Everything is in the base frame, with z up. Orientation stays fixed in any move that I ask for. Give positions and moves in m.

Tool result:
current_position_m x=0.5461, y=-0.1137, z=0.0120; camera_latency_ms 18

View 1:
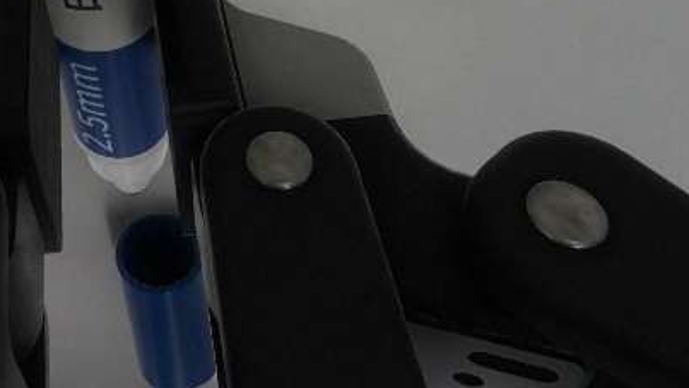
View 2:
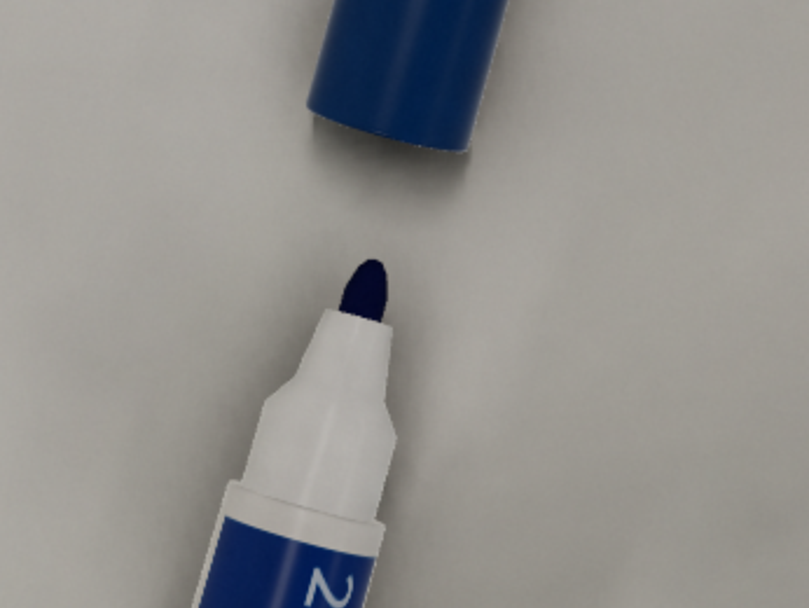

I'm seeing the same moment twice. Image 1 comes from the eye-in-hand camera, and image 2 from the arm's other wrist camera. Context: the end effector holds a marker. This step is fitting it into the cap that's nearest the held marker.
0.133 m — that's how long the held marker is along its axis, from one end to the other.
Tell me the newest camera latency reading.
18 ms
